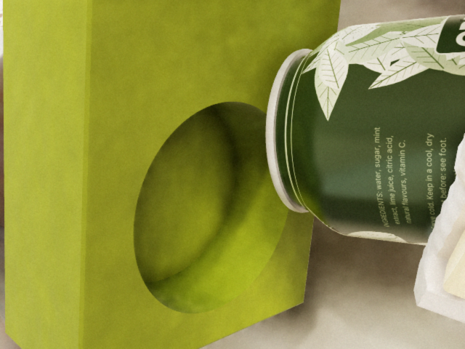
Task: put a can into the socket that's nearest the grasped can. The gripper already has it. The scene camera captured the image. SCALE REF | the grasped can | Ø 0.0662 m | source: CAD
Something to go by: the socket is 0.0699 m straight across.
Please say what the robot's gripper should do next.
Tilt the can's rear end 11° toward the bottom of the picture and 10° toward the viewer, pivoting on its leading end. Shift the can 31.9 mm toward the bottom of the picture and 19.5 mm toward the viewer. Then slide it straight in.

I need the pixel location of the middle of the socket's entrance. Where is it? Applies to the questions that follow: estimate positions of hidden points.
(223, 209)

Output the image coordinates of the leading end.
(303, 131)

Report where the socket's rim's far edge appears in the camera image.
(285, 220)

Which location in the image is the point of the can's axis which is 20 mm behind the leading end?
(360, 132)

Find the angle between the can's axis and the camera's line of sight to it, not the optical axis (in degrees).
65°

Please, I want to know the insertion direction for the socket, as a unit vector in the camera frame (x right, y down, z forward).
[-0.71, -0.21, 0.67]

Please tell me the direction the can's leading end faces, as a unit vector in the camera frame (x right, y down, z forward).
[-0.84, -0.05, 0.53]

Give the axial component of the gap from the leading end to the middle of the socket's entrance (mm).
8.1 mm

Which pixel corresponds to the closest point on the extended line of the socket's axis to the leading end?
(241, 216)

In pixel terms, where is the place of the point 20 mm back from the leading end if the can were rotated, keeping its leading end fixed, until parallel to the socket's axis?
(354, 141)

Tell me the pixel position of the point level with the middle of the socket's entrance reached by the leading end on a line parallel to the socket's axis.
(284, 128)

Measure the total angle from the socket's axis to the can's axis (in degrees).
14°
